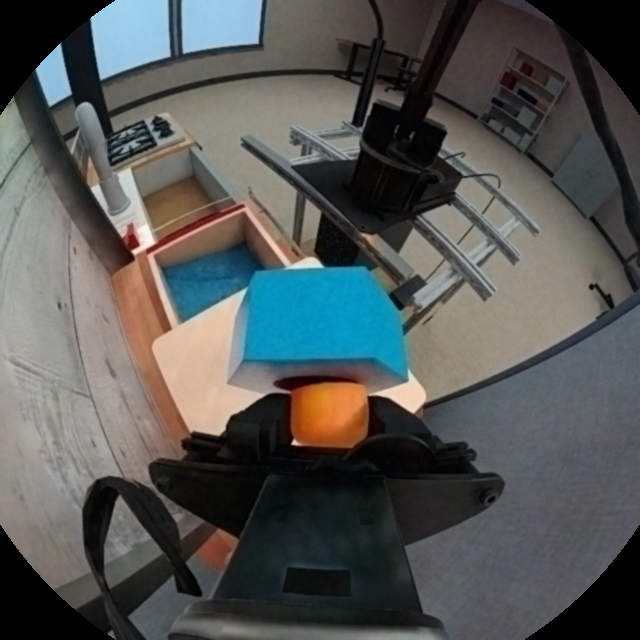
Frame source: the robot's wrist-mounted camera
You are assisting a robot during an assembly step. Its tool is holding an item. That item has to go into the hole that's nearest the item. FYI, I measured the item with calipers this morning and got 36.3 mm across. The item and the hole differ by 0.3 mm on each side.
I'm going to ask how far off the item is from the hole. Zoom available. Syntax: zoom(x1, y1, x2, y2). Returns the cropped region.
zoom(230, 280, 430, 480)
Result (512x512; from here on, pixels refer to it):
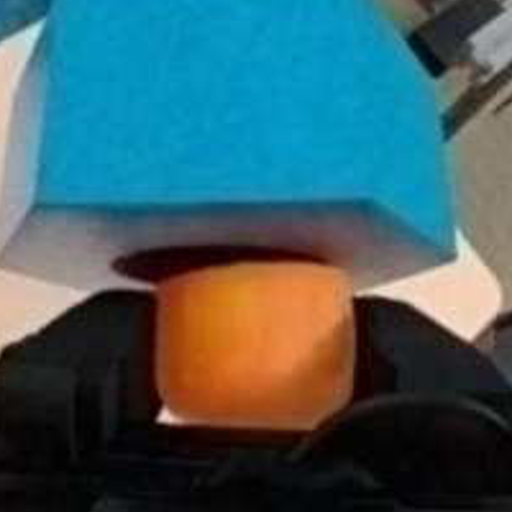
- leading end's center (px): (250, 276)
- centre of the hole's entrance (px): (219, 271)
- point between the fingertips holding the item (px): (255, 354)
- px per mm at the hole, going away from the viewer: 1.1
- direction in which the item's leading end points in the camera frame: [-0.06, -0.89, 0.44]
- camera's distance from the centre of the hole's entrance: 12.7 cm
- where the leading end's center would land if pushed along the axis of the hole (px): (250, 268)

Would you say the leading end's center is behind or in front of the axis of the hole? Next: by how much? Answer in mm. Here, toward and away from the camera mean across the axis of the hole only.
Hard to tell from this view: somewhere between 9.0 mm in front and 1.0 mm behind. A closer look or another angle would help.

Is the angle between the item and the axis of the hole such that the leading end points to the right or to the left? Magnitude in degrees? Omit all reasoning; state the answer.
left, 3°

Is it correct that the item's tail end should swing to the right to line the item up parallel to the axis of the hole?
no

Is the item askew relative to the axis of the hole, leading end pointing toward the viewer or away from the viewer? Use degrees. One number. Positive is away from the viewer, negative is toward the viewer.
-1
